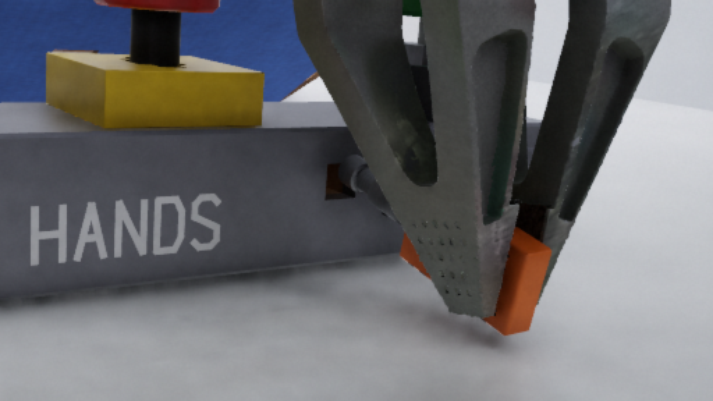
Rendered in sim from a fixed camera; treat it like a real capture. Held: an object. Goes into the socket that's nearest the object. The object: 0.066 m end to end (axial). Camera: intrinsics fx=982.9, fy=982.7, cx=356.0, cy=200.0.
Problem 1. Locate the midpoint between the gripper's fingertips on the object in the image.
(494, 309)

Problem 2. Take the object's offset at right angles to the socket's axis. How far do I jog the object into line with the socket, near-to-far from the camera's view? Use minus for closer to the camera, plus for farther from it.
+2 mm

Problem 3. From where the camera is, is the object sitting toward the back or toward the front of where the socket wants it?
front

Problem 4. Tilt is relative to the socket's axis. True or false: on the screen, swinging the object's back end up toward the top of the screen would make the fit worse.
False

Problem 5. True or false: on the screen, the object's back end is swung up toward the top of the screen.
False

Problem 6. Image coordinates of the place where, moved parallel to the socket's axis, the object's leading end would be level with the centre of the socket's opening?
(341, 165)

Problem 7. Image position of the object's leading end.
(349, 168)

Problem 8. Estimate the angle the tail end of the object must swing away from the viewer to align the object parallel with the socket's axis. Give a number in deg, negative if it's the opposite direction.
-5

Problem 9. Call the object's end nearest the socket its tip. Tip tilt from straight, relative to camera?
5° toward the camera.

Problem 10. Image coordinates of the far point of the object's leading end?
(360, 172)

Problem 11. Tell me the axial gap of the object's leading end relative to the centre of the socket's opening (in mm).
4

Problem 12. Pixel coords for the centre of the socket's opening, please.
(341, 181)

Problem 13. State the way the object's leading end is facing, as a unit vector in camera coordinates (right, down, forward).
[-0.56, -0.41, 0.72]

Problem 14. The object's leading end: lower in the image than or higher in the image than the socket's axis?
Higher

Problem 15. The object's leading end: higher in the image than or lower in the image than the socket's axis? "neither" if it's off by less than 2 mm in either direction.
Higher
